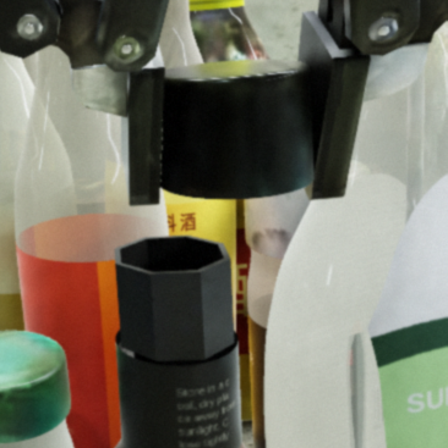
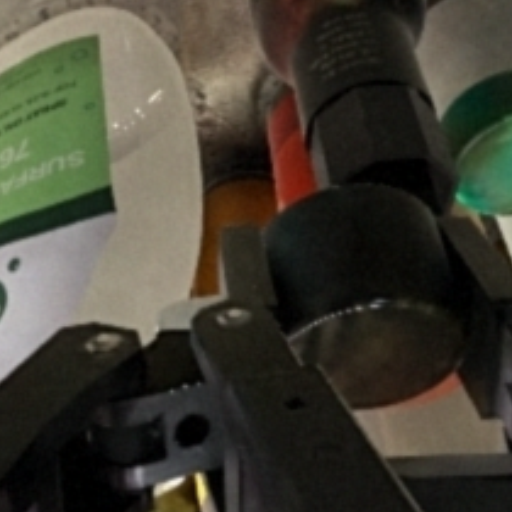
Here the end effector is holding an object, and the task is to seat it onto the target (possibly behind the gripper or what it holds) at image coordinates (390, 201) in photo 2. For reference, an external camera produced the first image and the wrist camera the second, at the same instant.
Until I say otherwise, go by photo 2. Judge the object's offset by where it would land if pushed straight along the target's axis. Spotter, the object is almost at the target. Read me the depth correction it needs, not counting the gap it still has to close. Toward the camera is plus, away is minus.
-12.7 mm
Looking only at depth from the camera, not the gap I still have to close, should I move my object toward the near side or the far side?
Toward the far side.
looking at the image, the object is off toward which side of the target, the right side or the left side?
the left side
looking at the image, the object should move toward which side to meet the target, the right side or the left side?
the right side
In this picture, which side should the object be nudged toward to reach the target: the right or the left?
It should be nudged toward the right.
